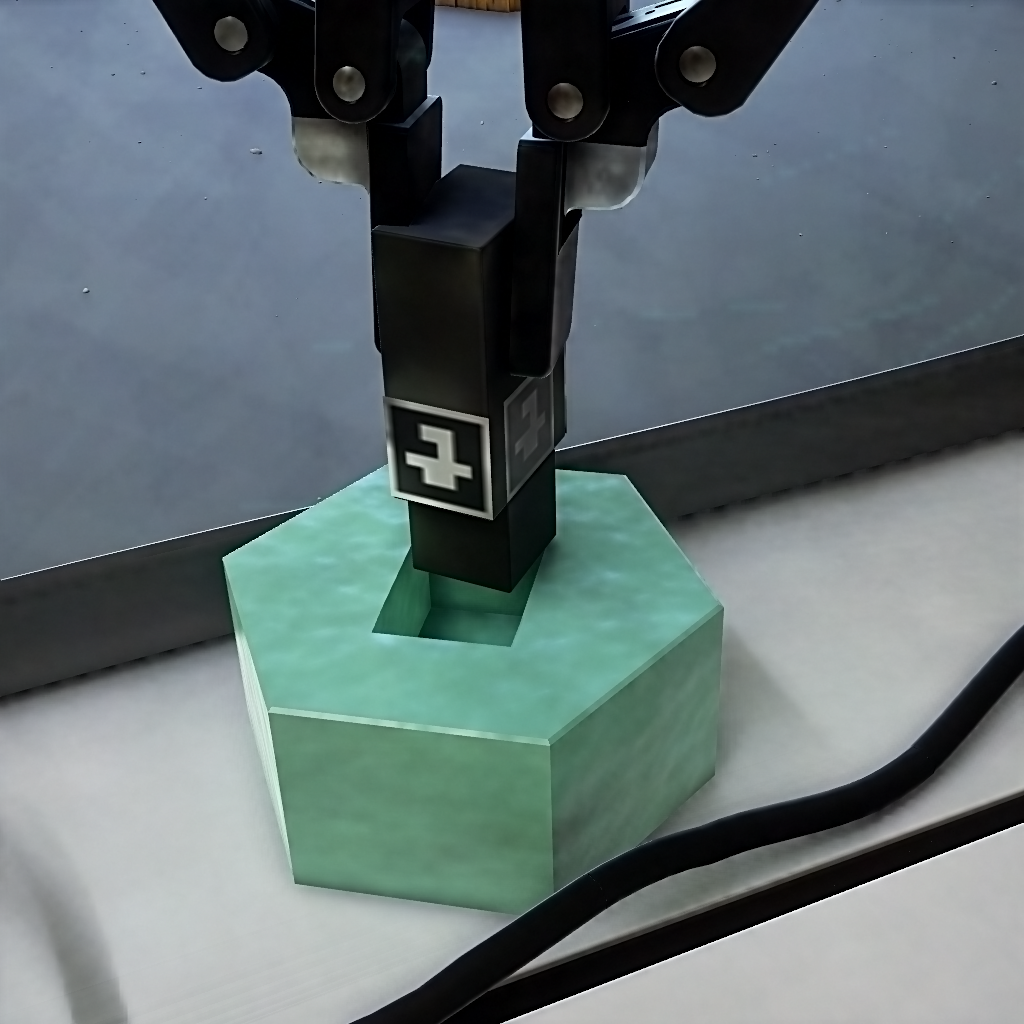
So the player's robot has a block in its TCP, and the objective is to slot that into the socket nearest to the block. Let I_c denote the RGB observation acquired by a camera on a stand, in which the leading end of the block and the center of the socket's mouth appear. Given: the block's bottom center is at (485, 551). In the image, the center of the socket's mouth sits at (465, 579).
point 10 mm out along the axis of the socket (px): (462, 532)

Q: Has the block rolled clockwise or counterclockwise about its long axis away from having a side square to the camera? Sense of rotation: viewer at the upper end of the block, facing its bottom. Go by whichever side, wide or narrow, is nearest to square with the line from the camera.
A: clockwise

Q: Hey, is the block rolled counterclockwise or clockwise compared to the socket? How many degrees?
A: 14° clockwise
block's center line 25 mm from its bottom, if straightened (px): (479, 432)
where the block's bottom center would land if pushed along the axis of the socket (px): (485, 554)
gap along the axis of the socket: 1 mm
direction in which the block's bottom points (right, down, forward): [0.03, 0.83, 0.56]

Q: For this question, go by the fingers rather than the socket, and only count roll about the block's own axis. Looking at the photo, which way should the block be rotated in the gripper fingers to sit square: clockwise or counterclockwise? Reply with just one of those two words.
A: counterclockwise

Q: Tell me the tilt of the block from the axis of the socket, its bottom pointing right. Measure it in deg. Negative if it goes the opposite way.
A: 0

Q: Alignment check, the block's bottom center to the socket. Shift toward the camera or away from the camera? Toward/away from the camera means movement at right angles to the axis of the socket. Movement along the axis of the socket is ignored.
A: toward

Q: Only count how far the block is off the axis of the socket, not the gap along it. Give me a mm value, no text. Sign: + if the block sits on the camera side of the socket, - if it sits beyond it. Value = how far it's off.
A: -7

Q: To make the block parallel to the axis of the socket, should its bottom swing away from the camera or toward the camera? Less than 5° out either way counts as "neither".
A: neither
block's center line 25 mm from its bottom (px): (480, 433)
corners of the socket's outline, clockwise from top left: (423, 518), (551, 530), (511, 647), (370, 632)
